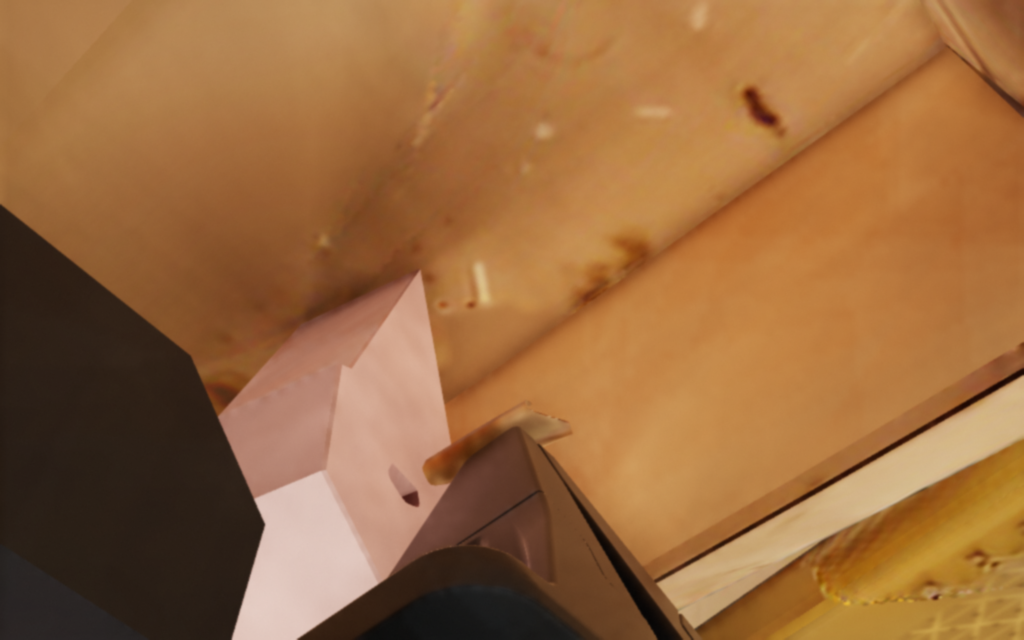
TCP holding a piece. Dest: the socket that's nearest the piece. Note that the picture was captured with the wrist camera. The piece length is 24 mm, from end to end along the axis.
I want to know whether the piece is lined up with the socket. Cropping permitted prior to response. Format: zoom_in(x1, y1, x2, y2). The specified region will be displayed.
zoom_in(350, 310, 640, 600)
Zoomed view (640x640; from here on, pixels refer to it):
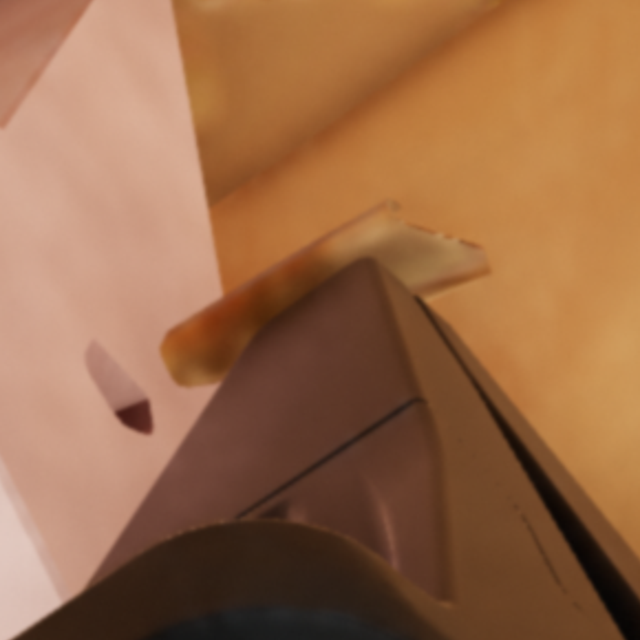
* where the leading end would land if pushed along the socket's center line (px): [115, 383]
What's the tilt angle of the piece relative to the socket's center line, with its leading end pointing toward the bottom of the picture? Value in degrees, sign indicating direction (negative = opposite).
+1
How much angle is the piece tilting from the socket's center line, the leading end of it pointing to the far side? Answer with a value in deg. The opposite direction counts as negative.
-5
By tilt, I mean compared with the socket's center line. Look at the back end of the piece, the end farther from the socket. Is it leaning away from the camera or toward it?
Away
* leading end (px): [168, 361]
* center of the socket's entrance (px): [119, 392]
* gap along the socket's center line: 4.4 mm
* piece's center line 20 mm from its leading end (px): [425, 254]
